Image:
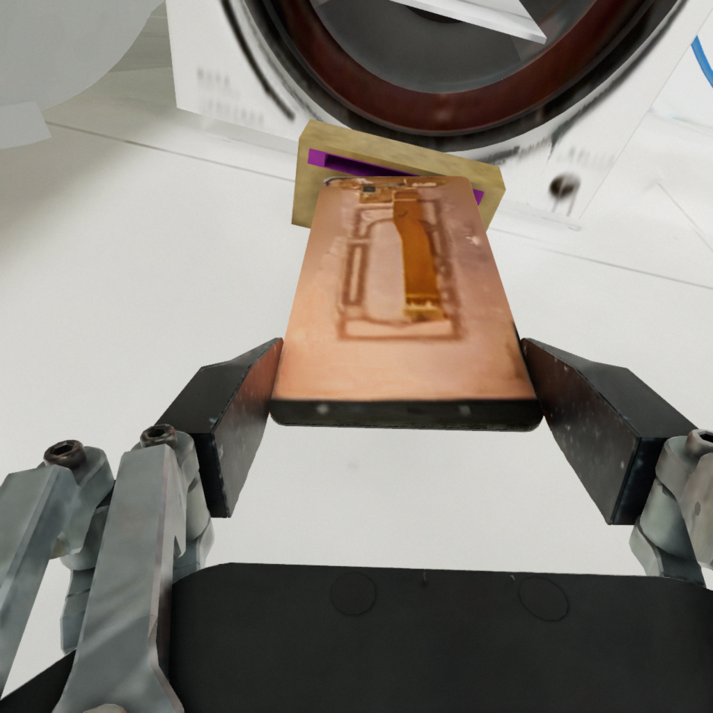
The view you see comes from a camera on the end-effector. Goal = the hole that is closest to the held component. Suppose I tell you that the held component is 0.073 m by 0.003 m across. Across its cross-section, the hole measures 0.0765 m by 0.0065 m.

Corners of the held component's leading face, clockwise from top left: x=327, y=176, x=463, y=175, x=463, y=181, x=327, y=182
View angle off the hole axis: 23.0°
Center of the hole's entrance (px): x=396, y=177
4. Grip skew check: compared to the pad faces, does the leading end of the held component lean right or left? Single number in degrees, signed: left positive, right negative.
-1.0
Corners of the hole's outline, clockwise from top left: x=325, y=153, x=468, y=189, x=463, y=200, x=323, y=166
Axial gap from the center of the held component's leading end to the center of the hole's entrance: 7.9 mm
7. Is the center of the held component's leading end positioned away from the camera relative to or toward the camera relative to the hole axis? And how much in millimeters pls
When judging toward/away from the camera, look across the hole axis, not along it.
2.6 mm toward
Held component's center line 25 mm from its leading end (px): x=395, y=202
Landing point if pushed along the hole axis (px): x=395, y=172
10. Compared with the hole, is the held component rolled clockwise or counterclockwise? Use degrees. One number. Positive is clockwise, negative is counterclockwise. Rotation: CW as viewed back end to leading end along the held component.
-12.5
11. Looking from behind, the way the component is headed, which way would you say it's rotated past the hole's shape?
Counterclockwise.
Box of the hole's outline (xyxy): [323, 153, 468, 200]
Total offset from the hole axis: 2.7 mm
